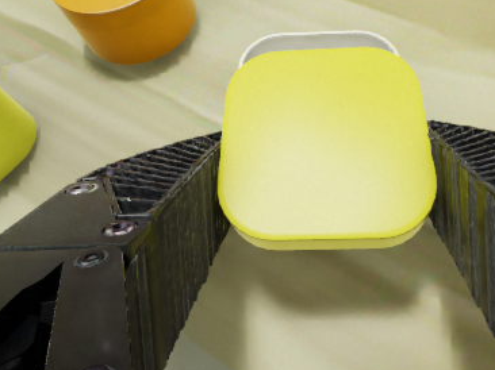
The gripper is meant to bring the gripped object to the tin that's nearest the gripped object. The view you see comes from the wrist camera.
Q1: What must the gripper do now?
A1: Shift the gripped object 17.3 mm away from the camera. Then slide it straight on.
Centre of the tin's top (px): [318, 97]
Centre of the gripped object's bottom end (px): [324, 148]
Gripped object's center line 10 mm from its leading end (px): [323, 133]
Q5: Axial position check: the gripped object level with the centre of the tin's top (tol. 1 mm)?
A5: Yes
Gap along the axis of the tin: 0.8 mm
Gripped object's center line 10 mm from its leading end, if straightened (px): [322, 132]
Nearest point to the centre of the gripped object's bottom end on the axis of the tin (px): [318, 96]
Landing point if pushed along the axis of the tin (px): [324, 149]
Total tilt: 2 degrees
